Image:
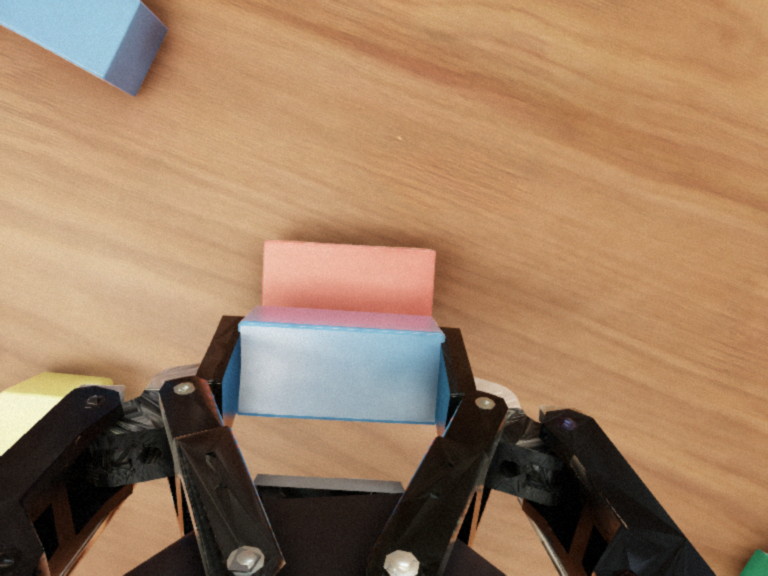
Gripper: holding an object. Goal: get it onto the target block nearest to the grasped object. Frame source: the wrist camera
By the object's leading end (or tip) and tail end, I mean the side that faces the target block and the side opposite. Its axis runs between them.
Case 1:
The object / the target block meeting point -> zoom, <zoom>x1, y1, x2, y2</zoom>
<zoom>220, 170, 550, 500</zoom>
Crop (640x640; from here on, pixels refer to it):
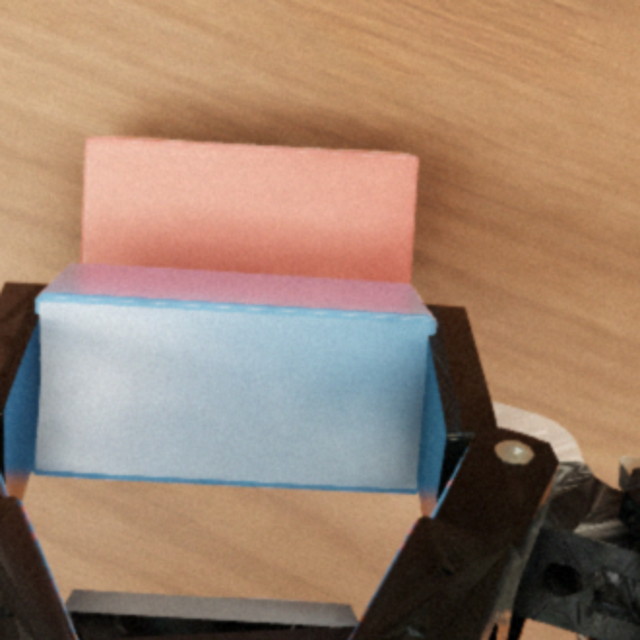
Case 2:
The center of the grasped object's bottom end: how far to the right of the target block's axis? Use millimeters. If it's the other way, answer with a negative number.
-1.6
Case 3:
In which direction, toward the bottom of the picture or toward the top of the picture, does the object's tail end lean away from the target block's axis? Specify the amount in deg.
down, 2°
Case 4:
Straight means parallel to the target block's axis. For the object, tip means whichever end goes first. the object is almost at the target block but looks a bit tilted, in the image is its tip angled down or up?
its tip is angled up.
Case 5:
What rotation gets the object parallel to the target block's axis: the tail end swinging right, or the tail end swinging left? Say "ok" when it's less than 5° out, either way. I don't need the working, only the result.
ok
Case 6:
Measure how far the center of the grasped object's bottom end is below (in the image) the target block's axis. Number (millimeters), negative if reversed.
20.7
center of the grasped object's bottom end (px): (236, 352)
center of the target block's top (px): (247, 226)
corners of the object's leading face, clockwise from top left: (65, 261), (415, 281), (402, 440), (58, 422)
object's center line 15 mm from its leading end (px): (234, 372)
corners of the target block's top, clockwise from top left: (82, 136), (418, 153), (409, 315), (77, 299)
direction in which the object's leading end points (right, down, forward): [-0.05, -0.12, 0.99]
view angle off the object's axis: 13°
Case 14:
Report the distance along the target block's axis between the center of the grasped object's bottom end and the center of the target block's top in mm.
Hard to tell from nearly end-on: about 6 to 28 mm. A look from the side would settle it.
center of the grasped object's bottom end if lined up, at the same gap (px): (245, 232)
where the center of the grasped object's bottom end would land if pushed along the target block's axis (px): (239, 340)
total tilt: 2°
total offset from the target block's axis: 20.8 mm
